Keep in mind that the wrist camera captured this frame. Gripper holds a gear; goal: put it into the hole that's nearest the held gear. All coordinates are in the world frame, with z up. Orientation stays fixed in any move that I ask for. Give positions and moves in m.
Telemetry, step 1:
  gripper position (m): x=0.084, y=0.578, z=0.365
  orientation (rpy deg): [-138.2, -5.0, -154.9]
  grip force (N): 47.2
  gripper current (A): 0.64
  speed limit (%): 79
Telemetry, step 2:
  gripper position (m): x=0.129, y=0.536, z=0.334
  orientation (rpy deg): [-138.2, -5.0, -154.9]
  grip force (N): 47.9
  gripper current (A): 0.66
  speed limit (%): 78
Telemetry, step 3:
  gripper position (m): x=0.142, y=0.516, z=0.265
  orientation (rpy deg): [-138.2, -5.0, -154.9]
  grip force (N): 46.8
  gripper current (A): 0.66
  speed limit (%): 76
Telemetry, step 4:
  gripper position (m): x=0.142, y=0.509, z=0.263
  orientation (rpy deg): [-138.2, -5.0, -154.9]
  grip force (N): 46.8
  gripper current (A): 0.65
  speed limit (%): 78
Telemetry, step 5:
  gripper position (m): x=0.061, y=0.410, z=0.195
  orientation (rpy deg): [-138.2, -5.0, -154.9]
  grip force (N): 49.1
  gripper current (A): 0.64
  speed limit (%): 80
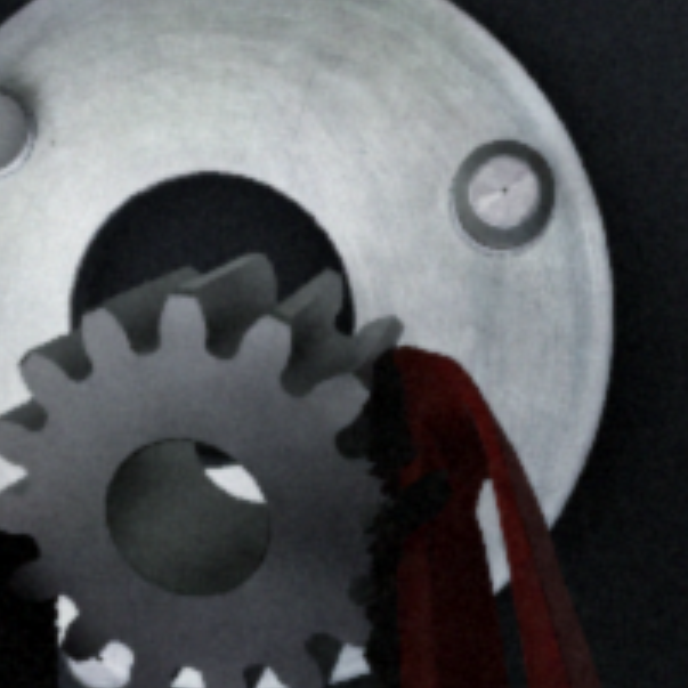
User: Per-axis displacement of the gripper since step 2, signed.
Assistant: x=-0.068, y=-0.126, z=-0.139
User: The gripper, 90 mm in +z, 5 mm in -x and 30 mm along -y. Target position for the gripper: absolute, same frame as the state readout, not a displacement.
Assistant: x=0.056, y=0.380, z=0.285
